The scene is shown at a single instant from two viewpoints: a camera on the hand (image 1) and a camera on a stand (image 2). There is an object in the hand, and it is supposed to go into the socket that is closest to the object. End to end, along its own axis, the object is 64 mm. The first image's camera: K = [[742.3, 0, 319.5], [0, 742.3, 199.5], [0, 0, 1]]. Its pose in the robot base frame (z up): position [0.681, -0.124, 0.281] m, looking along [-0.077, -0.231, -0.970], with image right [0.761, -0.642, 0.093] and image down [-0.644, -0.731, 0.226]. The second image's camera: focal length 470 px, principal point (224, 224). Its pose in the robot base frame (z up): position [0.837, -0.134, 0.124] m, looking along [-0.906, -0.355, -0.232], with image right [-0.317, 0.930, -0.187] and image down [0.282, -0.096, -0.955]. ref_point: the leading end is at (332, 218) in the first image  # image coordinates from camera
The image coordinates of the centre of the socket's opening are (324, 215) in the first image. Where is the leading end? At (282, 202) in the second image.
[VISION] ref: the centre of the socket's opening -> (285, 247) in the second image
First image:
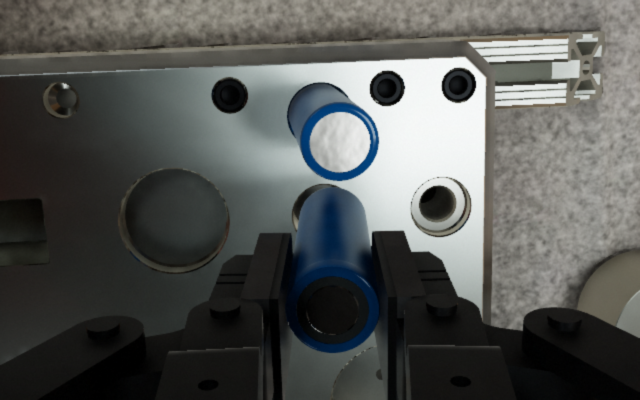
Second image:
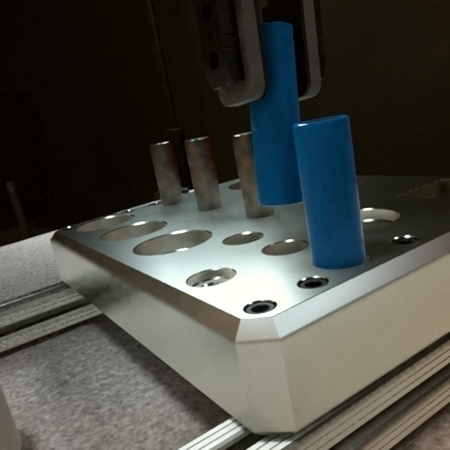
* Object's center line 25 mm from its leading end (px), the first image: (332, 247)
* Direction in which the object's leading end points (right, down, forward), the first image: [0.02, -0.25, 0.97]
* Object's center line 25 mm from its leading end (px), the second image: (276, 136)
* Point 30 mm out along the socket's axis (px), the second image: (272, 174)
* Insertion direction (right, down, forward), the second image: [0.19, 0.95, 0.23]
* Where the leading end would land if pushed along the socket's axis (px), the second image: (290, 249)
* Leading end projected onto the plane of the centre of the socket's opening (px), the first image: (325, 202)
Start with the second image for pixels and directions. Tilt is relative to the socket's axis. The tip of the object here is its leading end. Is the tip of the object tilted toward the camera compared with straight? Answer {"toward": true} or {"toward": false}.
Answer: {"toward": true}
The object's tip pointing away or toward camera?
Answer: toward
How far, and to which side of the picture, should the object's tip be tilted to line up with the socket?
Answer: 4.3° to the right
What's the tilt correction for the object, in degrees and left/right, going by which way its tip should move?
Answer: 4.3° right
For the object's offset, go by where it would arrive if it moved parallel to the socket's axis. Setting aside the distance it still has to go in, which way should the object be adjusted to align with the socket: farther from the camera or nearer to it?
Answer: Farther
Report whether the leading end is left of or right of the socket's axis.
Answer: Right
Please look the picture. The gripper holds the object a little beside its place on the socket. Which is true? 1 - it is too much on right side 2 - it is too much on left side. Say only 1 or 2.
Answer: 1
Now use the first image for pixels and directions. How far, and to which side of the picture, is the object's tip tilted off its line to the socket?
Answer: 6.3° to the right
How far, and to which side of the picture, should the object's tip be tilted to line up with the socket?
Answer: 6.3° to the left
